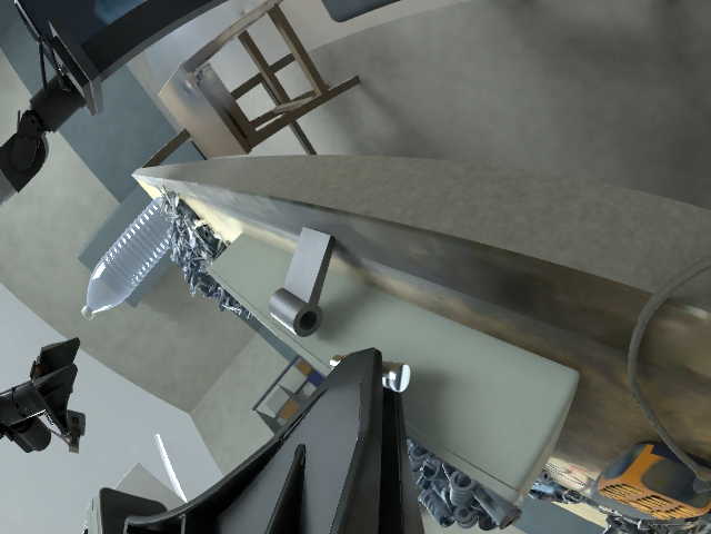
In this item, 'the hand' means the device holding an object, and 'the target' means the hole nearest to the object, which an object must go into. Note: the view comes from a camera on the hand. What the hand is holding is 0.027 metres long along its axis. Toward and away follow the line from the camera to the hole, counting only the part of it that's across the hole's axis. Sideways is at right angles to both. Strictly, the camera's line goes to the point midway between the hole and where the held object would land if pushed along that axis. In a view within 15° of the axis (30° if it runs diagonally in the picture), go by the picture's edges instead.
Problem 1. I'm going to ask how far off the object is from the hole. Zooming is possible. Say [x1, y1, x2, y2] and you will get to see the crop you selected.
[230, 260, 450, 480]
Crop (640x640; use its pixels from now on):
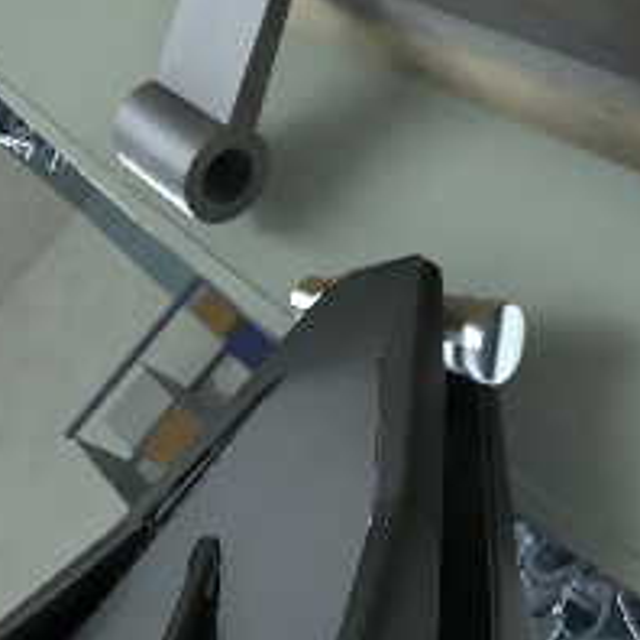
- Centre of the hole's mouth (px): (228, 176)
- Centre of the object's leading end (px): (306, 301)
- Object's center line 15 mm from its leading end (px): (409, 324)
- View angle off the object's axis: 49 degrees
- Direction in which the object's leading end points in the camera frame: [-0.78, 0.02, 0.63]
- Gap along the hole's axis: 27 mm
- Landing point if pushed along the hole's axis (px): (181, 206)

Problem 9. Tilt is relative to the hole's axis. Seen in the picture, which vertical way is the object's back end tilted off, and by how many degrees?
Up, 18°

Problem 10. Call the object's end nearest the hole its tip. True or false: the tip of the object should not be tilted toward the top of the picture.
False

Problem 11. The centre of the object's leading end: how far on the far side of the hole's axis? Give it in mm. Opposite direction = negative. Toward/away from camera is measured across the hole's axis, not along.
-4

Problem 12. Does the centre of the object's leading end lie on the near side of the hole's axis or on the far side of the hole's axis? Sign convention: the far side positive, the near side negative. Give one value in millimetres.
-4
